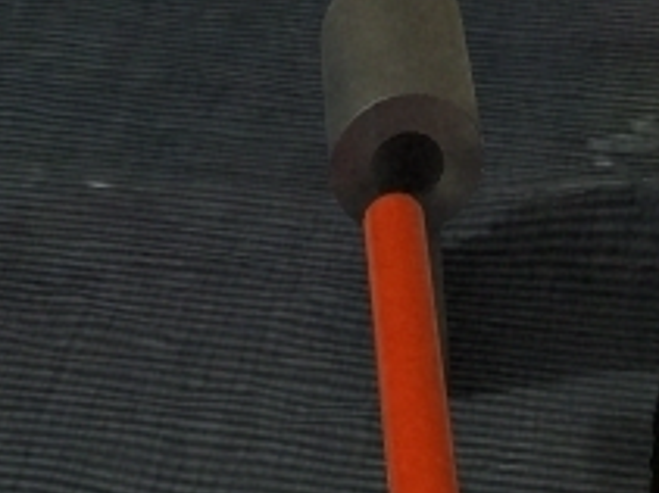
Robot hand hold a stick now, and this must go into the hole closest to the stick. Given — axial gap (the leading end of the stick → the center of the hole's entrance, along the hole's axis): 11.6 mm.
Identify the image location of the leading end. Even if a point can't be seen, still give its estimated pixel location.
[393, 218]
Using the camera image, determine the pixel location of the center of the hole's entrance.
[406, 167]
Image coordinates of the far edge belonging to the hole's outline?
[410, 201]
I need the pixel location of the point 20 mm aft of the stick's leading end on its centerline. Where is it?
[403, 310]
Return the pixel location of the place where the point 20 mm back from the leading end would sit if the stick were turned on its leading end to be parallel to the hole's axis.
[402, 300]
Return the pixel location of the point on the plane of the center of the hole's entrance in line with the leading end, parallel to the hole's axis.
[388, 174]
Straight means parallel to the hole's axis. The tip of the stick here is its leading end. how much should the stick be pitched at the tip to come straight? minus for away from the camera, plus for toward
-4°
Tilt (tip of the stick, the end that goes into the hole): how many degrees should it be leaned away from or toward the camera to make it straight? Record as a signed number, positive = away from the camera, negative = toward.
4°
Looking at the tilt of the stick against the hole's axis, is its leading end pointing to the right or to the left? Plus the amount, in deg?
0°
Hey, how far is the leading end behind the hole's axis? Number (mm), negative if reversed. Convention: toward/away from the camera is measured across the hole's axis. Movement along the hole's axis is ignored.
0.5
